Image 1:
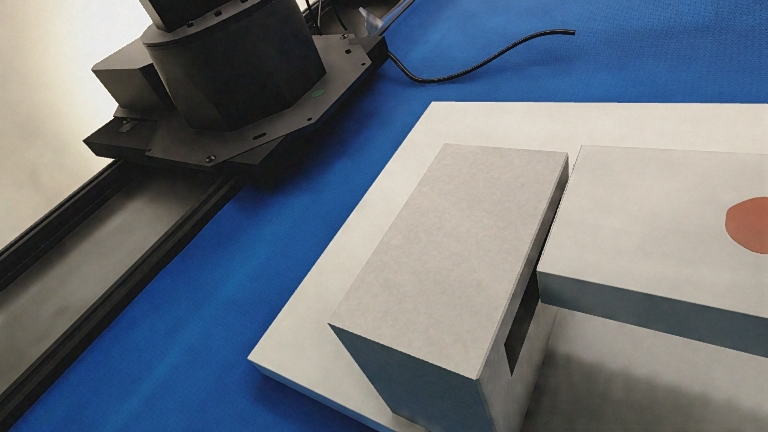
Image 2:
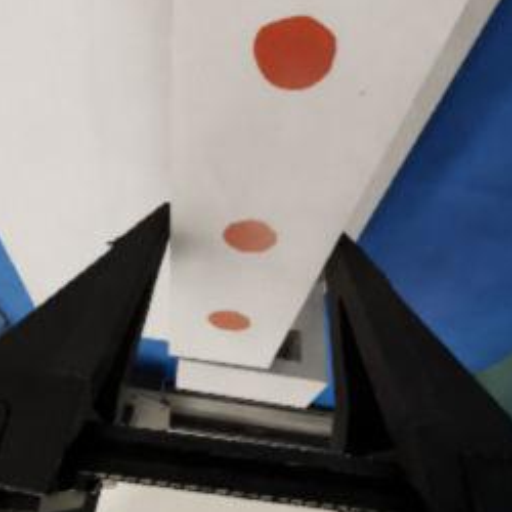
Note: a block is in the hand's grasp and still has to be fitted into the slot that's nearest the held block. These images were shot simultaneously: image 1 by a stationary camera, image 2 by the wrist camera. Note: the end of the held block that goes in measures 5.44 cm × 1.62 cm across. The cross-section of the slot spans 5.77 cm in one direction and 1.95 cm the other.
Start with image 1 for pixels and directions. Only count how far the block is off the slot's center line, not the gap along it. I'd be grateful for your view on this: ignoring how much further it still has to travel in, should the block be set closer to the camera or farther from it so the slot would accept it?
closer
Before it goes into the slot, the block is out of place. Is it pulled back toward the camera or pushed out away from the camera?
Pushed out
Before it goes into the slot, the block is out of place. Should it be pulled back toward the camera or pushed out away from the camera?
Pulled back
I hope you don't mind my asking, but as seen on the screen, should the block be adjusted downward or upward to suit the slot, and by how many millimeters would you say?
Downward, 21 mm
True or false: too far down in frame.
False
